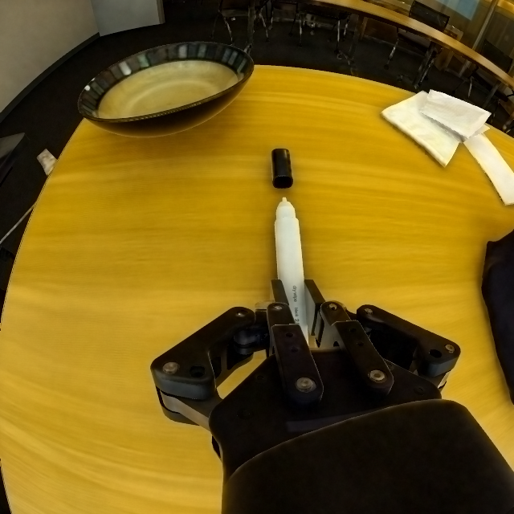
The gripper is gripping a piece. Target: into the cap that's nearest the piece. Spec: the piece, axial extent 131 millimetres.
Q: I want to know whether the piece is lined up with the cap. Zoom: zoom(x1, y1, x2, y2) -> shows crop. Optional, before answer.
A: zoom(230, 160, 330, 260)
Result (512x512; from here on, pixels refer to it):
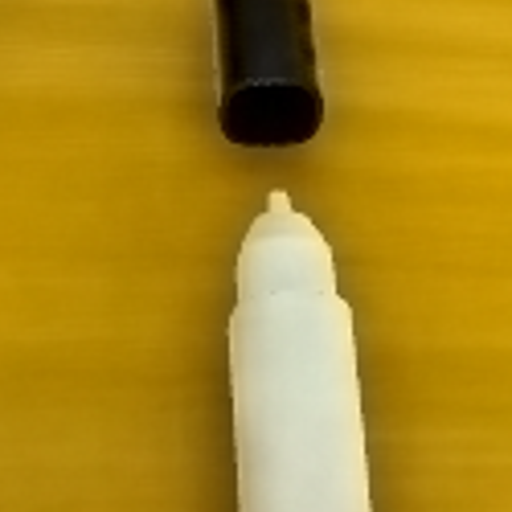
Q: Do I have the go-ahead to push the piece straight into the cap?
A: Yes. It's lined up and straight, so slide it straight in.
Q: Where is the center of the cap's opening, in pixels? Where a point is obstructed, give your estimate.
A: (271, 114)
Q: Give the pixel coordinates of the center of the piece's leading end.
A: (277, 193)
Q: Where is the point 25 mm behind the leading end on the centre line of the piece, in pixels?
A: (289, 324)
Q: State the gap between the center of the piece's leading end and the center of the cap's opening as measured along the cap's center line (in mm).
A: 18
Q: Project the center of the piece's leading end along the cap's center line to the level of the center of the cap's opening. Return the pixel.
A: (269, 108)
